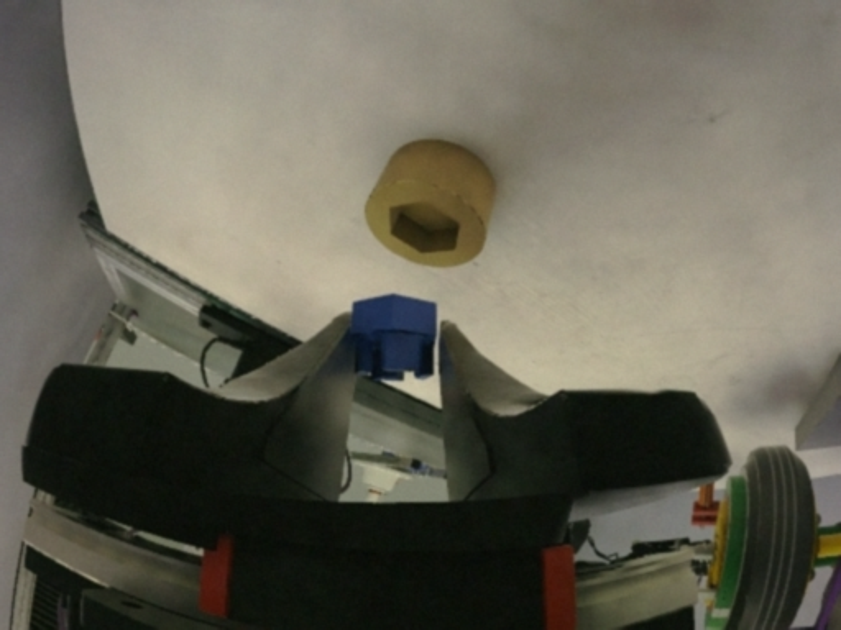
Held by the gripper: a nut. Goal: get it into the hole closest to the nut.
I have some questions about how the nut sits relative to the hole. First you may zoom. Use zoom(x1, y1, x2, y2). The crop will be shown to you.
zoom(190, 140, 520, 470)
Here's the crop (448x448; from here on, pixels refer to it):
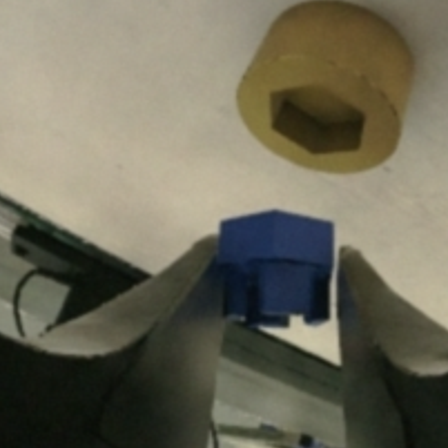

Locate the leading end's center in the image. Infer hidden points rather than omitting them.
(278, 231)

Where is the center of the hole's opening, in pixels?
(315, 121)

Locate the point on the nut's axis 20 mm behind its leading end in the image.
(275, 305)

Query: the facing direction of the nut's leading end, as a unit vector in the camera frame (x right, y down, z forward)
[0.01, -0.95, 0.31]

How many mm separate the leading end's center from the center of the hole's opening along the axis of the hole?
41.6 mm

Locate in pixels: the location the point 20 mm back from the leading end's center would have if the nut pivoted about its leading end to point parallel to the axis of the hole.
(254, 298)

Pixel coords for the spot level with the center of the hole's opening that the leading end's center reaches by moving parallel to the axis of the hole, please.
(319, 118)

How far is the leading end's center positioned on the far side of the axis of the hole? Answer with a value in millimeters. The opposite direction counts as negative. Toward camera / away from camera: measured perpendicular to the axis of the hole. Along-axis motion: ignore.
-2.4

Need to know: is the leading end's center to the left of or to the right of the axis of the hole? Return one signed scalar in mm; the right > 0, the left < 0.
0.7

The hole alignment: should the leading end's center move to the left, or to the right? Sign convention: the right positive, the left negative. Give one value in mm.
-0.7

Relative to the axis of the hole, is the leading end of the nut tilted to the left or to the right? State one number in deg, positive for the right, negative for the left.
-17

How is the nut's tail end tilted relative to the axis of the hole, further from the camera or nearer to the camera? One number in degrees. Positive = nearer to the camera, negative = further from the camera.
-7

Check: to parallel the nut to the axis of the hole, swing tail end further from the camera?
No
